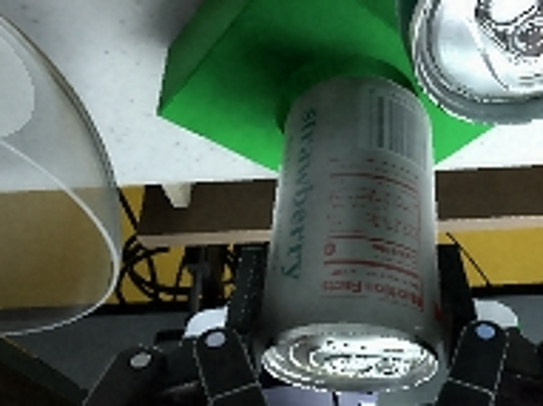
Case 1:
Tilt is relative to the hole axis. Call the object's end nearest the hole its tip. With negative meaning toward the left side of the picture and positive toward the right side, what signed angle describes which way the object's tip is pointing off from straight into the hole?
+4°
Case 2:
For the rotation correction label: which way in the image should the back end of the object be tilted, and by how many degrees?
Right, 4°
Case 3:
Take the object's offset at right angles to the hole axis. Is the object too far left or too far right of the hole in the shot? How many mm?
Right, 4.8 mm
